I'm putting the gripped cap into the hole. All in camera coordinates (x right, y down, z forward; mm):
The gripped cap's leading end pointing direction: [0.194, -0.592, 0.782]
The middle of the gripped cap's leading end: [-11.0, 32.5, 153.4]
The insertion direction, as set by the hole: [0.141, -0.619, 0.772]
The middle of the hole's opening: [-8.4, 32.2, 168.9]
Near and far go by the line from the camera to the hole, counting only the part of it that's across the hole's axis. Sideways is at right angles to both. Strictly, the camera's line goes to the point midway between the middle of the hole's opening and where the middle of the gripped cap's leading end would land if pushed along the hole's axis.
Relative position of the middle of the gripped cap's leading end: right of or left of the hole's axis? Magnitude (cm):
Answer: 0.26 cm left

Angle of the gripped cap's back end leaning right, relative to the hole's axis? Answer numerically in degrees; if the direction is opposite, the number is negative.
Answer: -3

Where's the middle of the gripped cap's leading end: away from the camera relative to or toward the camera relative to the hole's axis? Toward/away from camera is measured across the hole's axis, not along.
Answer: toward

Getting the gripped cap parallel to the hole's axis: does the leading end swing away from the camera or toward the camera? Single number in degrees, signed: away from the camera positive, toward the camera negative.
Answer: -1
